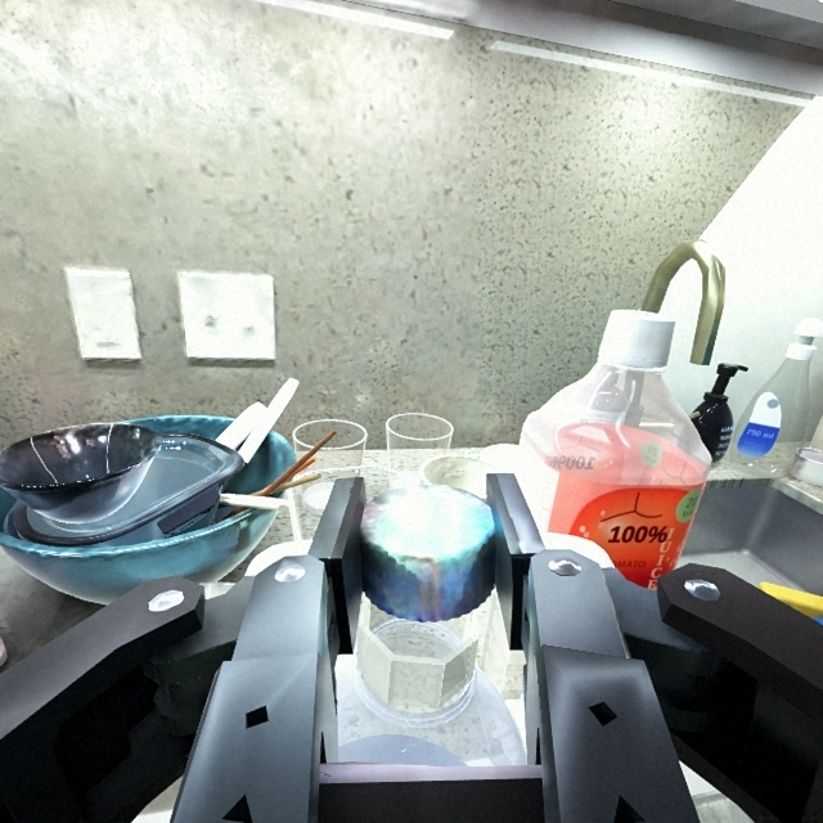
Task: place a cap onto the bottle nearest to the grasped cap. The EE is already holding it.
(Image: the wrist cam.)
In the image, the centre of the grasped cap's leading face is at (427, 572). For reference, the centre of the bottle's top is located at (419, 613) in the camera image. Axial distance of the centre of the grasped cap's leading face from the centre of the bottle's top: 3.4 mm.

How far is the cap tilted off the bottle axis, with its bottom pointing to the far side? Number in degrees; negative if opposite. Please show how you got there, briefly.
If it were straight, the cap would be seen about 50° from end-on
It's seen about 52° from end-on
Its top leans 52 - 50 = 2° to the far side, so its bottom points to the near side
Answer: -2

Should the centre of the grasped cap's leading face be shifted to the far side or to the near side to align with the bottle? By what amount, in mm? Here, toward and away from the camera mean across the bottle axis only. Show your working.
Bottom at (427, 572), bottle at (419, 613)
Gap along the axis ≈ 3.4 mm
Pushed straight on, it lands at (426, 582)
Its miss has a component of 30.8 px to the far side
Scale that way ≈ 3.03 px/mm
Offset = 30.8 / 3.03 = 10.2 mm
Answer: 10.2 mm to the near side

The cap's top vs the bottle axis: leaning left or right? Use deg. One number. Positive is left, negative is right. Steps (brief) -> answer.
Bottom at (427, 572)
10 mm back along its center line: (426, 537)
If it were straight, that would be at (431, 538)
The difference has a component of 4.6 px left
At about 4.18 px/mm, that's 4.6 / 4.18 = 1.1 mm
Its top leans asin(1.1 / 10) = 6° that way, so its bottom points right
Answer: 6

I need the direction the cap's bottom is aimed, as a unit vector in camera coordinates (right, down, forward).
[0.03, 0.95, 0.32]

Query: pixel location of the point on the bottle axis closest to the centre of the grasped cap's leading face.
(421, 601)

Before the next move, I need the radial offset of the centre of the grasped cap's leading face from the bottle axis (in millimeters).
10.2
